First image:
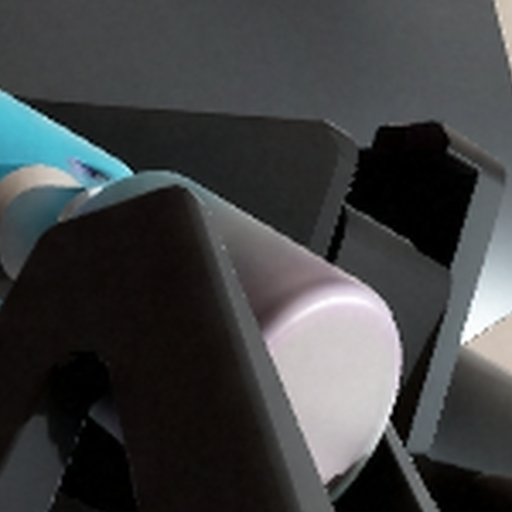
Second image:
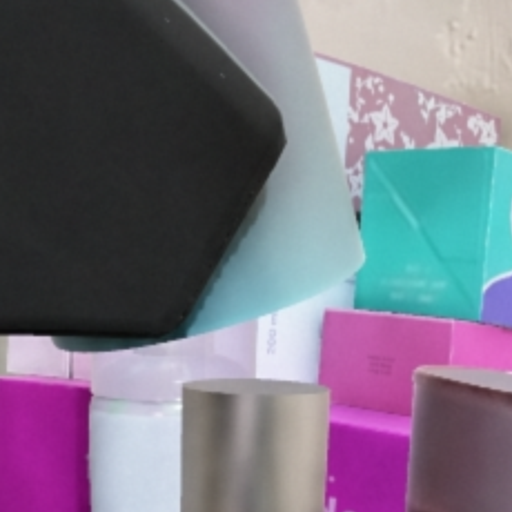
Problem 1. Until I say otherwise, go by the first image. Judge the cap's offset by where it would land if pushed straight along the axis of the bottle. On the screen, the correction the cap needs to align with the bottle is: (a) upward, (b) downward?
(a) upward
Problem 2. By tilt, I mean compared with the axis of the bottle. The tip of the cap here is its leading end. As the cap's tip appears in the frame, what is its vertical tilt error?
Tip tilted up
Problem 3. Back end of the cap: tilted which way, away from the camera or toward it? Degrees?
Away from the camera, 7°
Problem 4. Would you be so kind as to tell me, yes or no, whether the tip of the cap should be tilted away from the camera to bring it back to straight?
Yes
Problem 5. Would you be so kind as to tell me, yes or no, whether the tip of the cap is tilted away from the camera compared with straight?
No
